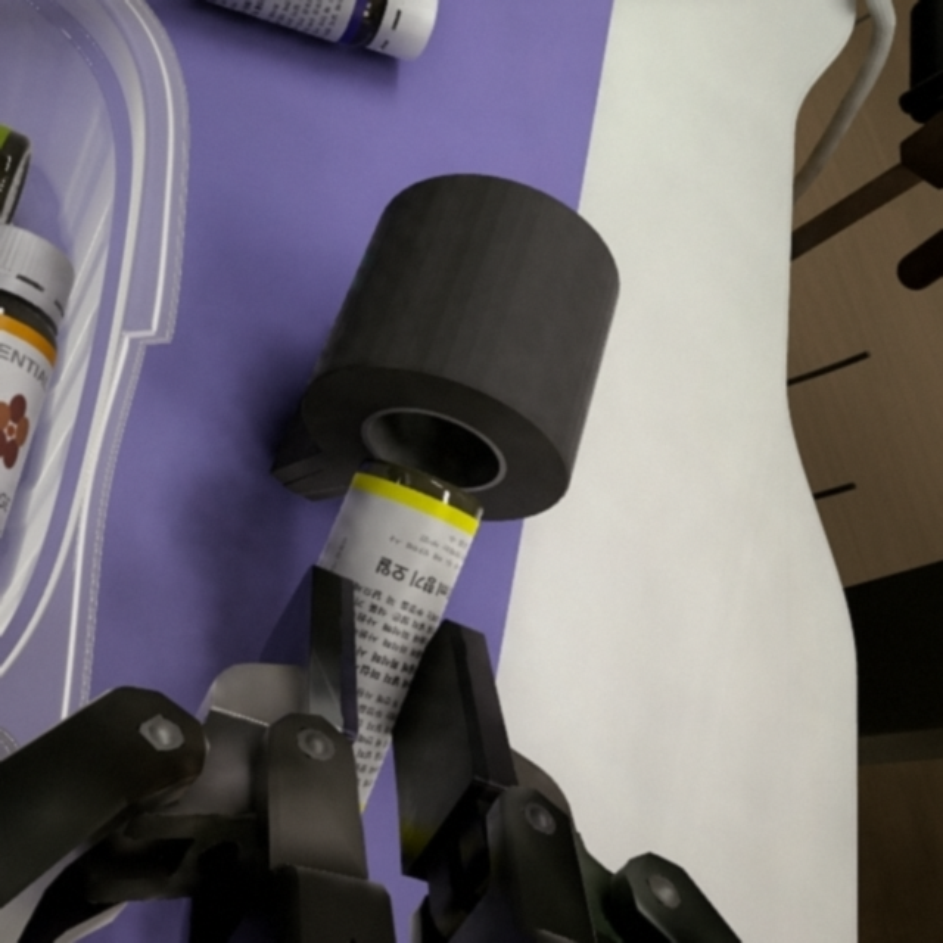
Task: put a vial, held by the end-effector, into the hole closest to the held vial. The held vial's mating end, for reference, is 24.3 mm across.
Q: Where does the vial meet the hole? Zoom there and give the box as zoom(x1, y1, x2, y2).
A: zoom(200, 340, 620, 760)
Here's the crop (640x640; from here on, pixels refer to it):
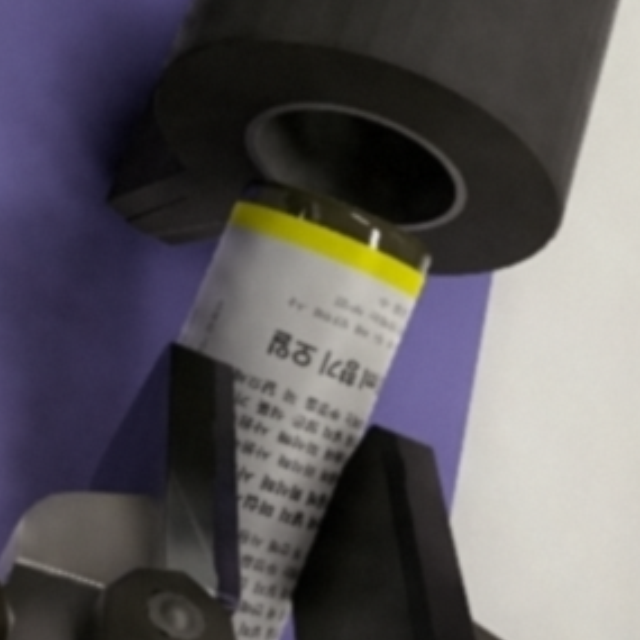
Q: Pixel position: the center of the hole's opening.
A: [354, 170]
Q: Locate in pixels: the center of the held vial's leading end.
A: [342, 213]
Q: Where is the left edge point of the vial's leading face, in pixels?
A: [249, 176]
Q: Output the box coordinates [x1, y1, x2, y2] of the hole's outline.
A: [254, 109, 455, 225]
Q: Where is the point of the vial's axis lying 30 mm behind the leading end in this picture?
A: [245, 452]
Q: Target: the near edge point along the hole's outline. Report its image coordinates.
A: [372, 119]
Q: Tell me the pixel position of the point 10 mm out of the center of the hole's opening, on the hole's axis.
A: [330, 241]
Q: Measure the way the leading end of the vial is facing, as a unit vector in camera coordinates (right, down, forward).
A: [0.37, -0.92, 0.14]
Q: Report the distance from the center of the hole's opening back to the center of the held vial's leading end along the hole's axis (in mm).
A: 6 mm
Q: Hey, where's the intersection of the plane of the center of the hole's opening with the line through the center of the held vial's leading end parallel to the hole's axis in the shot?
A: [356, 170]
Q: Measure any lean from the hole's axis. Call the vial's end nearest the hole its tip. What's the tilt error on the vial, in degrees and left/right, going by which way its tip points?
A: 3° right
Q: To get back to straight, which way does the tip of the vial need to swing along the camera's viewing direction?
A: Away from the camera
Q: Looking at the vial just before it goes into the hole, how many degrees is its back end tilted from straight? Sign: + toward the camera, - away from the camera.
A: -20°
